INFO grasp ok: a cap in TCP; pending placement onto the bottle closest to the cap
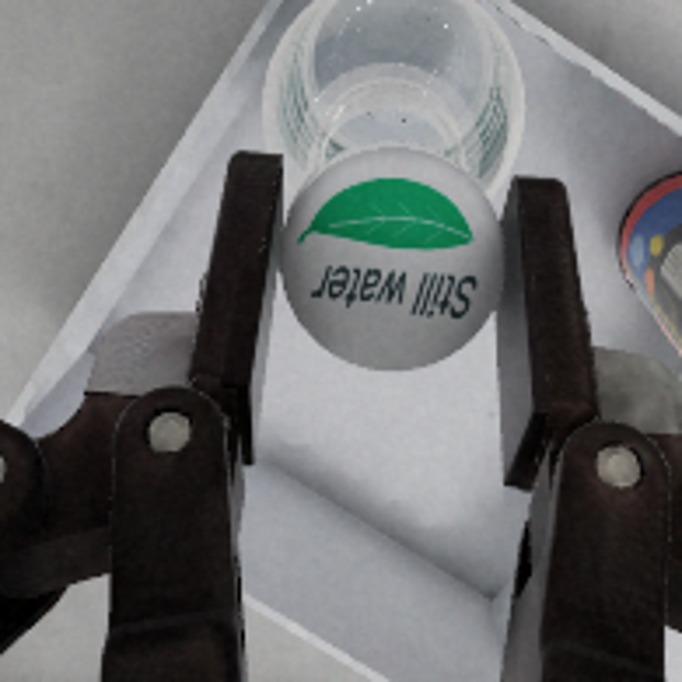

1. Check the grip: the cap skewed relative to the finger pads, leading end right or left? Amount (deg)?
0 degrees
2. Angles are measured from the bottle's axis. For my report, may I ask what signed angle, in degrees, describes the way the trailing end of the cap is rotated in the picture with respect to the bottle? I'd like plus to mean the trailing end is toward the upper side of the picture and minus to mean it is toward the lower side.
+9°
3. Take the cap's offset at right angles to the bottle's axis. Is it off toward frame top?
No
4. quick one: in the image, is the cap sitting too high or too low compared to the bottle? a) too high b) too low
b
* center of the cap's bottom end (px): x=389, y=246
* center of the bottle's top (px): x=386, y=177
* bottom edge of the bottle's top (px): x=385, y=255
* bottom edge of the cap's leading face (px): x=389, y=351
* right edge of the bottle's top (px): x=468, y=178
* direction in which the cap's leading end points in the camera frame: [0.00, -0.07, 1.00]
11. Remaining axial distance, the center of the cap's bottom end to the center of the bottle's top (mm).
Can't tell exactly when looking along the axis: about 0 to 12 mm. A side view would settle it.
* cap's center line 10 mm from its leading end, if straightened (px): x=388, y=266
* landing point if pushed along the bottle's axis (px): x=390, y=236
